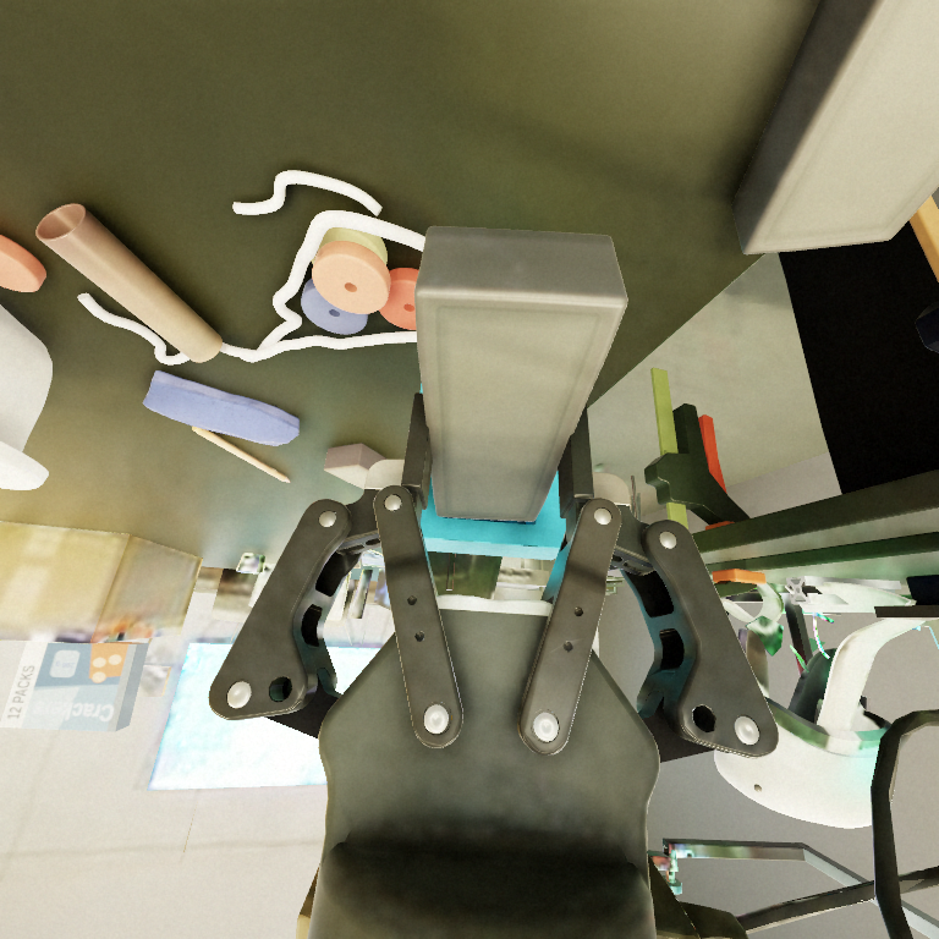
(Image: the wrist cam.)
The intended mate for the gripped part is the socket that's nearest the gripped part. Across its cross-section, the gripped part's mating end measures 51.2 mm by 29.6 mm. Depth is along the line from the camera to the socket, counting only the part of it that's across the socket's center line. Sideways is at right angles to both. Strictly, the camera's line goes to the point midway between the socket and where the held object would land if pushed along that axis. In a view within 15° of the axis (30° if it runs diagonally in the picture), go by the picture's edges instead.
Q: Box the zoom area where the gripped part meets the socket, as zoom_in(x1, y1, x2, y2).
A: zoom_in(240, 270, 710, 740)
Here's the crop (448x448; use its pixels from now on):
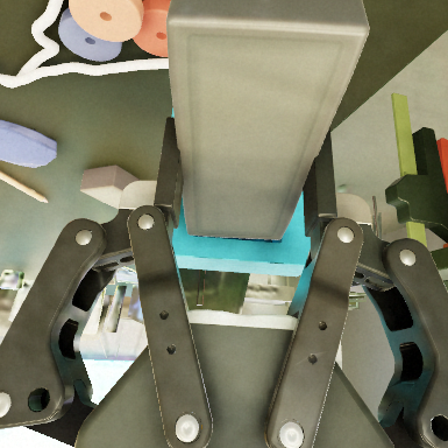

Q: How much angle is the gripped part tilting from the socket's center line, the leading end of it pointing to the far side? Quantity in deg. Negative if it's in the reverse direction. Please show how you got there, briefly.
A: If it were straight, the gripped part would be seen about 19° from end-on
It's seen about 28° from end-on
Its back end leans 28 - 19 = 9° to the far side, so its leading end points to the near side
Answer: -9

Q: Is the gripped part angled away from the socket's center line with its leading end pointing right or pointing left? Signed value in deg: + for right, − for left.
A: 8

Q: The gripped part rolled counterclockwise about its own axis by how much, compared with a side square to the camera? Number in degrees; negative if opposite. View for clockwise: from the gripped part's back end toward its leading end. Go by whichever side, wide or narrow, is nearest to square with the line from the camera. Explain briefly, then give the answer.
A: Across its leading end, its midline runs from (189,211) to (280,216)
Square to the camera, that would run from (190,207) to (280,221)
So it's rolled about 6° counterclockwise
Answer: 6

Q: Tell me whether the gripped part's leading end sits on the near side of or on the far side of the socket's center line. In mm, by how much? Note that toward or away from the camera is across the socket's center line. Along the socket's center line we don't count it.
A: 3.5 mm to the near side
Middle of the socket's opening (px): (237,213)
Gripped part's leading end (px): (234,214)
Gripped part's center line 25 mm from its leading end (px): (238,190)
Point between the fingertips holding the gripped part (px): (246,130)
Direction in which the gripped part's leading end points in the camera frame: [-0.03, 0.52, 0.85]
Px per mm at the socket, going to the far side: 1.7
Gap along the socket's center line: 6.6 mm
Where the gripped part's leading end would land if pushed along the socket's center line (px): (233,217)
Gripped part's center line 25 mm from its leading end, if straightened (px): (241,199)
